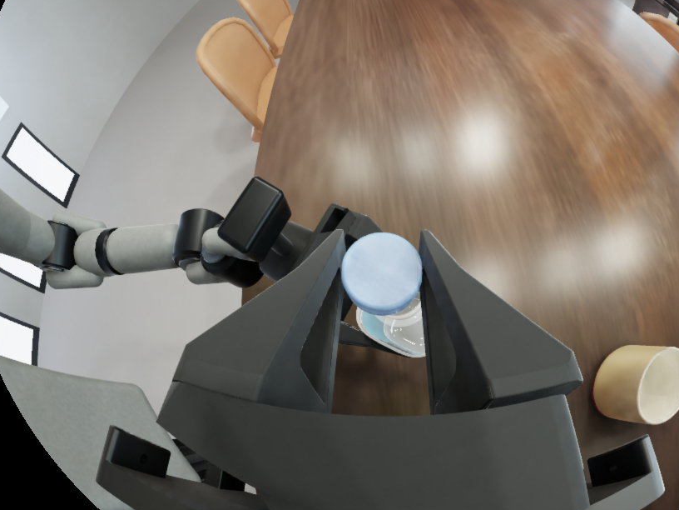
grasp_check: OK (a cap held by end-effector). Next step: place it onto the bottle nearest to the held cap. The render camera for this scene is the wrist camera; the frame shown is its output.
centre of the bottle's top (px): x=395, y=287
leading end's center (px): x=382, y=279
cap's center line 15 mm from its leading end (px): x=381, y=269
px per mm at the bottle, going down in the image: 2.2

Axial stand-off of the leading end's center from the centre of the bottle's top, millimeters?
Unclear when looking along the axis: probably 0 to 14 mm. A look from the side would help.
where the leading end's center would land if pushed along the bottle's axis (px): x=386, y=284
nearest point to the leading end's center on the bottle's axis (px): x=392, y=282

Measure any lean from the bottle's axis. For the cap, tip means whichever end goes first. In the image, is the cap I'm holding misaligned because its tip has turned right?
No

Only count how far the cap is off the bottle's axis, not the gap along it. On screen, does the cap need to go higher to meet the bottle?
No

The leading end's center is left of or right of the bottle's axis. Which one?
left

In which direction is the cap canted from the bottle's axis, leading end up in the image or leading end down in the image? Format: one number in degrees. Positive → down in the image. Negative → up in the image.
0

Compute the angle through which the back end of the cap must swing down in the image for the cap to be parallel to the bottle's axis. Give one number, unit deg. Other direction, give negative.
0
